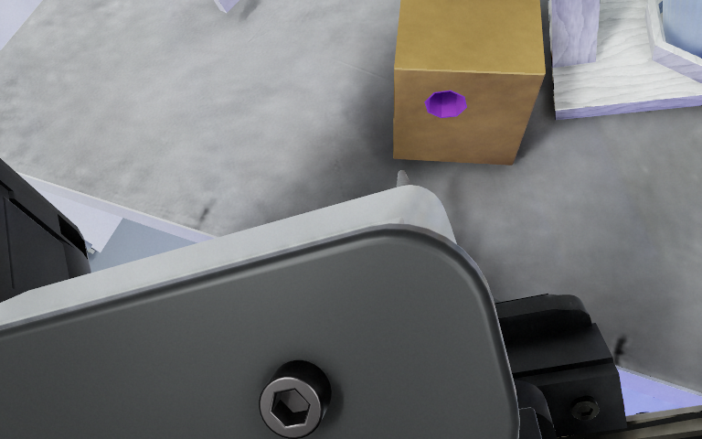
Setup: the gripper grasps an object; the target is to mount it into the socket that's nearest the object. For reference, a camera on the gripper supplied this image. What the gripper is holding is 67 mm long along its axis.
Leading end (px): (401, 171)
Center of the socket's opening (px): (445, 104)
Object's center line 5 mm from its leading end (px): (403, 181)
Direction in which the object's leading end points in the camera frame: [-0.09, -0.85, 0.52]
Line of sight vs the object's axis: 54°
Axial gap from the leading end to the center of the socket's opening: 27 mm
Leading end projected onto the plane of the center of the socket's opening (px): (405, 119)

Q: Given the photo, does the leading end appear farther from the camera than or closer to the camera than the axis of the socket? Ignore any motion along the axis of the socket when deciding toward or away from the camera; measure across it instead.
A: Farther

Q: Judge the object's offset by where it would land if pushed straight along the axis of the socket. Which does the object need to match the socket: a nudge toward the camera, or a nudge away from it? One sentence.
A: It needs a nudge toward the camera.

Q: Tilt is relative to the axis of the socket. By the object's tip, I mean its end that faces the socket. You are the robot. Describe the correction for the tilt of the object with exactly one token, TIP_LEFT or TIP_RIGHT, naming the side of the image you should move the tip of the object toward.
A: TIP_RIGHT

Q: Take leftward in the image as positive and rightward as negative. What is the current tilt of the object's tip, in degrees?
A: 12°
